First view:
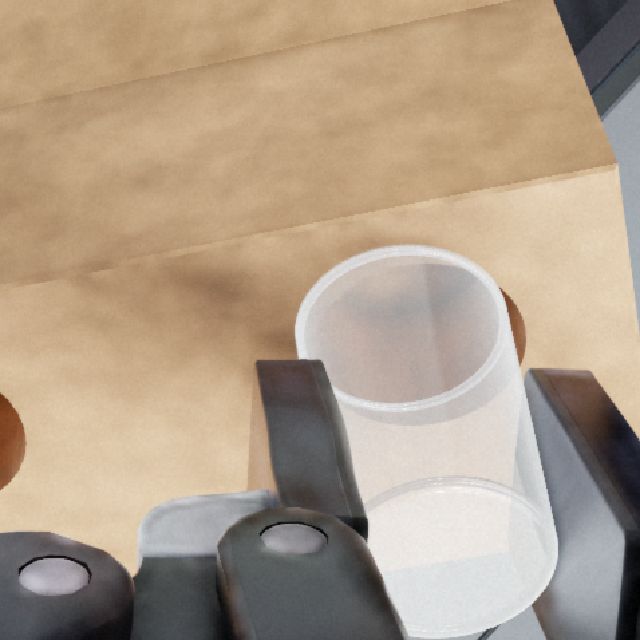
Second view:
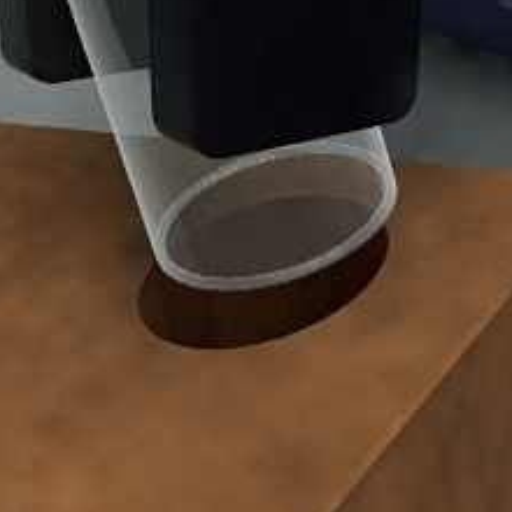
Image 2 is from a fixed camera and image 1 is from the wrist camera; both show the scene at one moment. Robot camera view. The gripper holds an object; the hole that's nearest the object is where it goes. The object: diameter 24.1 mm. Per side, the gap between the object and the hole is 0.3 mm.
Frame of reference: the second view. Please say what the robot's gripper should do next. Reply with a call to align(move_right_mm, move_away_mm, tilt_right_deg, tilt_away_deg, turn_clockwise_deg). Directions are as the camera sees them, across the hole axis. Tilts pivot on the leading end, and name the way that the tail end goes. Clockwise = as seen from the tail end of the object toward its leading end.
align(-2.8, -4.6, 0, 0, 0)
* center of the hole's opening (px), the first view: (419, 347)
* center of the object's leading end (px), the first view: (401, 328)
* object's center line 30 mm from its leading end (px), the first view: (438, 531)
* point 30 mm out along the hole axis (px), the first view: (454, 548)
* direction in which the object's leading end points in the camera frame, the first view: [-0.01, -0.53, 0.85]
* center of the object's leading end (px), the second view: (274, 216)
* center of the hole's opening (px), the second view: (260, 267)
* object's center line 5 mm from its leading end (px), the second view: (260, 172)
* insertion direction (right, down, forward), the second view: [0.30, 0.76, 0.58]
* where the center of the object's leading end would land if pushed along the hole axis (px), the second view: (280, 235)
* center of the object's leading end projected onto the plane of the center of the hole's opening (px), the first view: (399, 316)
